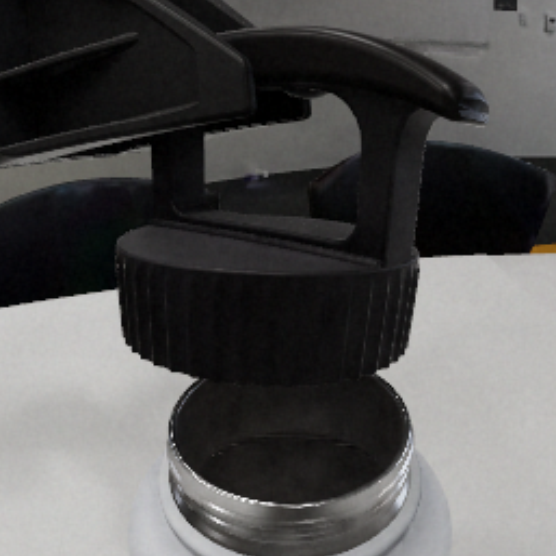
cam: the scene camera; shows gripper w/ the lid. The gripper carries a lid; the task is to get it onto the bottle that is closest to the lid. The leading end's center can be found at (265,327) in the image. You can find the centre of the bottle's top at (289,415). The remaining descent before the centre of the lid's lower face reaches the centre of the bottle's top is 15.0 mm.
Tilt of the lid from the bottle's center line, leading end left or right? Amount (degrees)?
Left, 4°

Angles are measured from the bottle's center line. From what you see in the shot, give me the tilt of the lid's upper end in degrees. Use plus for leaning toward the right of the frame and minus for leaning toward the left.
4°

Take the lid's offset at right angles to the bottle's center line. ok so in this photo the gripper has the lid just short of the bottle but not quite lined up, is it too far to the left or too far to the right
too far to the left

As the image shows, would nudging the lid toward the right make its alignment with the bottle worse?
No

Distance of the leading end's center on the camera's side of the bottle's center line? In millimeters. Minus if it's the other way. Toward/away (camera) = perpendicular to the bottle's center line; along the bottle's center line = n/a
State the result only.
-15.1

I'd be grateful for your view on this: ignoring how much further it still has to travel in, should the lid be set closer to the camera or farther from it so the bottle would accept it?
closer

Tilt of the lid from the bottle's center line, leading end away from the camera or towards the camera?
Towards

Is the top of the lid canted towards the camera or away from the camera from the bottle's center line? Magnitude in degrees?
Away, 11°

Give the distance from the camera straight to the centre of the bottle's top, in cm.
13.9 cm

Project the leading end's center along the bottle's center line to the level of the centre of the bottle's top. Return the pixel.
(268,378)
